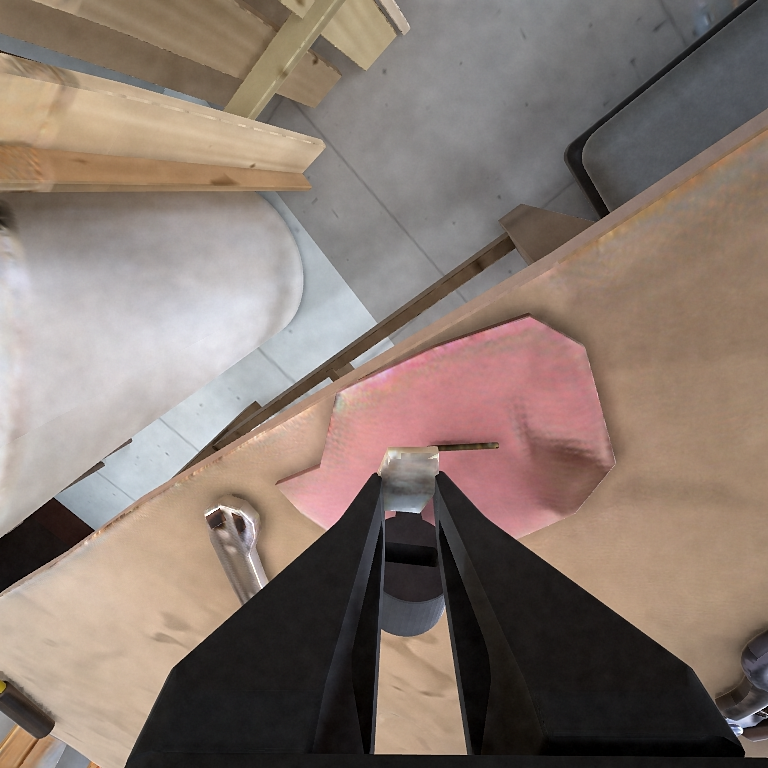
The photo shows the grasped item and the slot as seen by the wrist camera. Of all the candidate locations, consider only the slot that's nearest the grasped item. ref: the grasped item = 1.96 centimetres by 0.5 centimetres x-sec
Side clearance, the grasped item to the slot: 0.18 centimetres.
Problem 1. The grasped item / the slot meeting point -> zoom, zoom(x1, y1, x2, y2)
zoom(270, 400, 530, 660)
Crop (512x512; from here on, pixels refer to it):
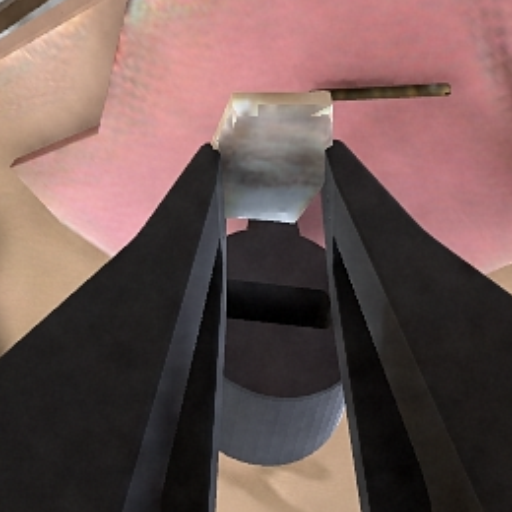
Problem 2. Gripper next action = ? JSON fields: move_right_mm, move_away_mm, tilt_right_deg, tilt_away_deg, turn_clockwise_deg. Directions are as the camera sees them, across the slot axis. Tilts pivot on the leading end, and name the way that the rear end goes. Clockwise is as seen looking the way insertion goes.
{"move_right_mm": 6.5, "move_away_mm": 8.6, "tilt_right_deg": -2, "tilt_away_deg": 4, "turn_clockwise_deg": 4}
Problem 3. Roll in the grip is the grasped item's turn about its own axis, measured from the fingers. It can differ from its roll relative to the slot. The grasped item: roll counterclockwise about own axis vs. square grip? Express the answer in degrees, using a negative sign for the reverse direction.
1
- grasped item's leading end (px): [258, 211]
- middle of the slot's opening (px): [274, 303]
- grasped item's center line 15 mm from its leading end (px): [273, 150]
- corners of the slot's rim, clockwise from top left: [218, 277], [331, 290], [334, 330], [215, 316]
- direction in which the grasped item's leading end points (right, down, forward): [-0.13, 0.83, 0.55]
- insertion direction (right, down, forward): [-0.11, 0.86, 0.49]
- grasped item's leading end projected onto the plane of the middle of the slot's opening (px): [234, 332]
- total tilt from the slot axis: 4°
